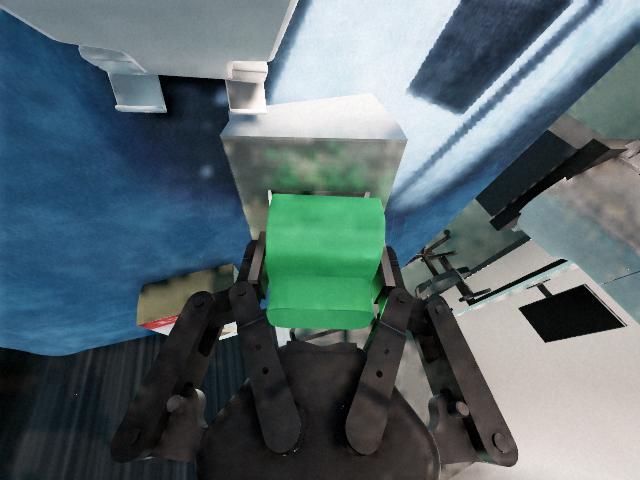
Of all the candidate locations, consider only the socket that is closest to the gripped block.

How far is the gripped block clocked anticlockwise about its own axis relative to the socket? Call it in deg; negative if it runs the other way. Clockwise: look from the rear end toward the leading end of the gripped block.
-1

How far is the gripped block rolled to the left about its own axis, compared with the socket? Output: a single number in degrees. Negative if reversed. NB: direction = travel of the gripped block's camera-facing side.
-1

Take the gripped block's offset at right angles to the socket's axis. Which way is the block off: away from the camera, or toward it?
toward

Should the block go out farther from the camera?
Yes

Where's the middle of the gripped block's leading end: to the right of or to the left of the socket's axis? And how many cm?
Right, 0.37 cm

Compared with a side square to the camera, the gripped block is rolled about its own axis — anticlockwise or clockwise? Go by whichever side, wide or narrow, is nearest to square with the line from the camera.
Clockwise

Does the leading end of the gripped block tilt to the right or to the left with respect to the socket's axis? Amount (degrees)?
Right, 1°

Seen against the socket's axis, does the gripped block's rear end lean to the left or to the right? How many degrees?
Left, 1°

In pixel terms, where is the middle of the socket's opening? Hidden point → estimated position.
(316, 225)

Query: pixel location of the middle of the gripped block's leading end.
(321, 230)

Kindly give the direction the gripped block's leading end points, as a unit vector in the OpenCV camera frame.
[0.01, -0.76, 0.65]

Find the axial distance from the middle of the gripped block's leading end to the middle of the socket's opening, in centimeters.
0.92 cm

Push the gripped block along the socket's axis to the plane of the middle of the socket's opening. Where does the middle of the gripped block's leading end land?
(321, 221)

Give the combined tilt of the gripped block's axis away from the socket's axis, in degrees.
1°

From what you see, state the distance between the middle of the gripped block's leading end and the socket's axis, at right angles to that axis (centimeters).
0.58 cm
